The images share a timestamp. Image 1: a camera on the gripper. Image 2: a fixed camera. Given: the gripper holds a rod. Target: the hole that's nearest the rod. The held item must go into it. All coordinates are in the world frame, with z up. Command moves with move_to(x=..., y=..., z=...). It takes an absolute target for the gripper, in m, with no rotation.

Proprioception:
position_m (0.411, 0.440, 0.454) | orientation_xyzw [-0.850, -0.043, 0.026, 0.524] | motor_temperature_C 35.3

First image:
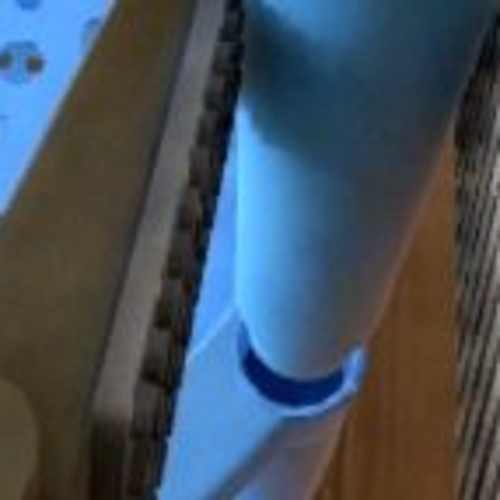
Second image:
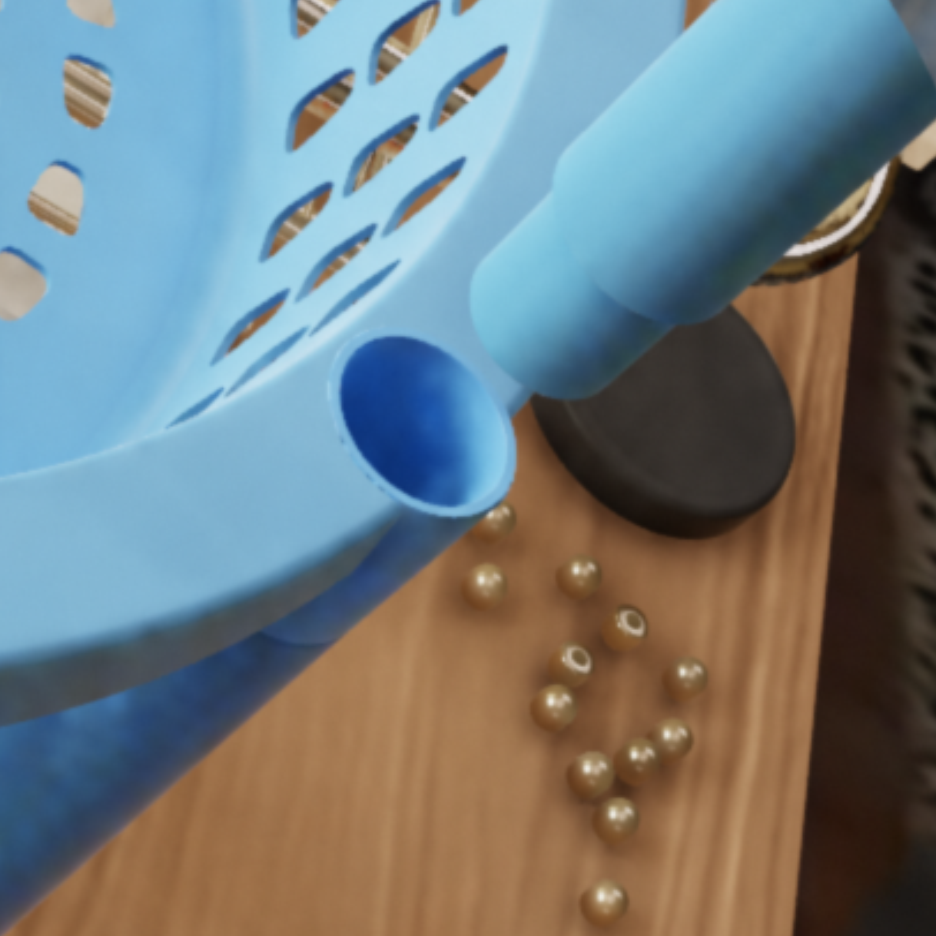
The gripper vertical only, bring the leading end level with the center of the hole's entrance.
move_to(x=0.411, y=0.440, z=0.432)
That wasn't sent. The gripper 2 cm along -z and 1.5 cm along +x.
move_to(x=0.426, y=0.440, z=0.434)
